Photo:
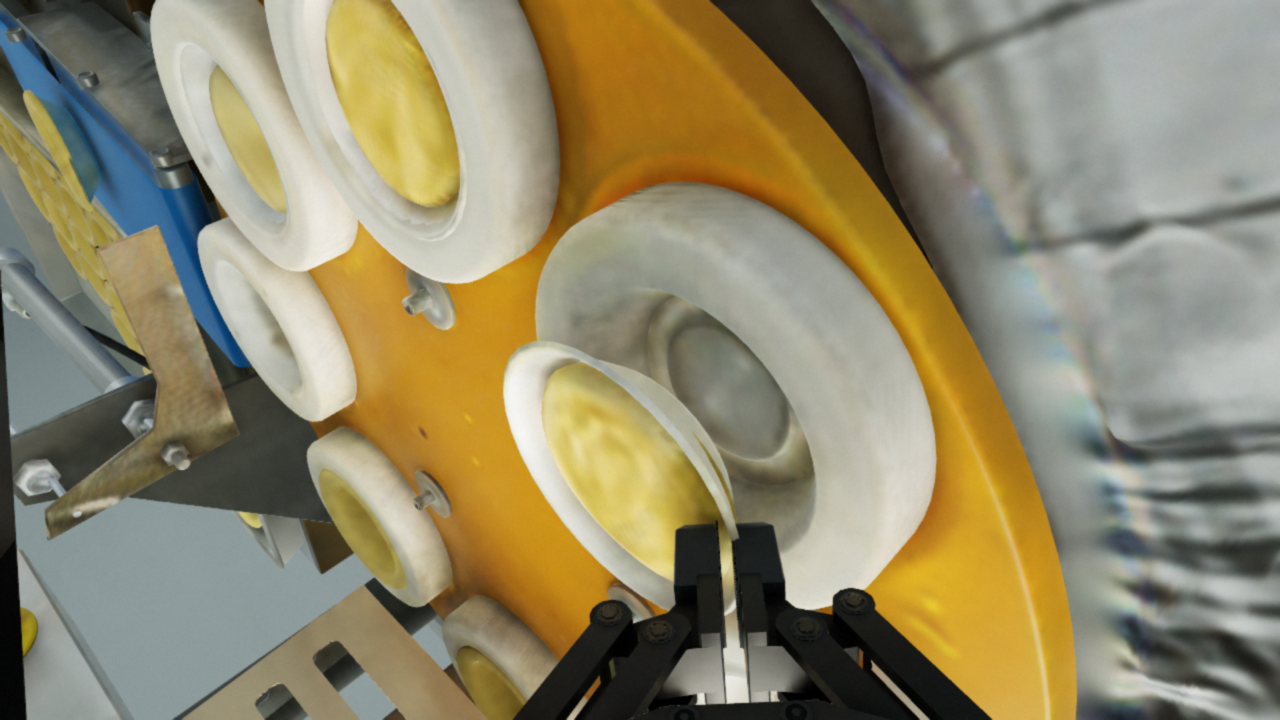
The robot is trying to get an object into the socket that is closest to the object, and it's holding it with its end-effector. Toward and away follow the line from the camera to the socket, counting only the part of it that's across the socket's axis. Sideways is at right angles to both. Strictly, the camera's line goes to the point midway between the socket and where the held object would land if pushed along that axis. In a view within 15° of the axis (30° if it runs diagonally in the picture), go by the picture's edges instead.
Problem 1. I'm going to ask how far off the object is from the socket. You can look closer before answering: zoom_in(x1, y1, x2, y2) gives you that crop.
zoom_in(460, 150, 940, 630)
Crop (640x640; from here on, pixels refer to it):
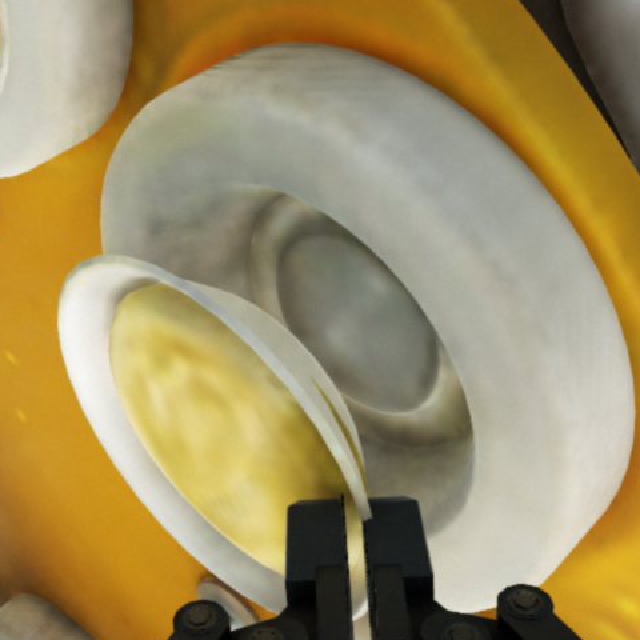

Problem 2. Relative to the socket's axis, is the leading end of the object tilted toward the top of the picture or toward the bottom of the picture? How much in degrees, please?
Up, 2°

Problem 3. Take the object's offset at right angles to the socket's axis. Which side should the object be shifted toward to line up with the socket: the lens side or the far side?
the lens side

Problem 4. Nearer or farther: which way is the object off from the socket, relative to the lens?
Farther

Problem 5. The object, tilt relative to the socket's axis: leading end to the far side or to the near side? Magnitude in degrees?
Near side, 3°

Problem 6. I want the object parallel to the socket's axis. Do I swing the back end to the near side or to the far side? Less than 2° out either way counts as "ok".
Near side

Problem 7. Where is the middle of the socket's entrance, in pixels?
[301, 371]

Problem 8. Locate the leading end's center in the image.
[260, 400]

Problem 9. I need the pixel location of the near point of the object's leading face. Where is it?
[319, 355]

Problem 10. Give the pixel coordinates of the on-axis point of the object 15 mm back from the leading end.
[200, 450]

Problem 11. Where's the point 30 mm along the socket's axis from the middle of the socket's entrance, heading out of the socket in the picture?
[174, 468]

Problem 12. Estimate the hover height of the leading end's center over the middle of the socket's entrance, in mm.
4.4 mm

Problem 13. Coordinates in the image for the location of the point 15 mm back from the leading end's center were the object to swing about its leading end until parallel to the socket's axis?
[199, 446]

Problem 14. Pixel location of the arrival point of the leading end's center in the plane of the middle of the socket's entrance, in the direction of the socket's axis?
[277, 388]

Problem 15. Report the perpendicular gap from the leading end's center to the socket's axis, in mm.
9.5 mm
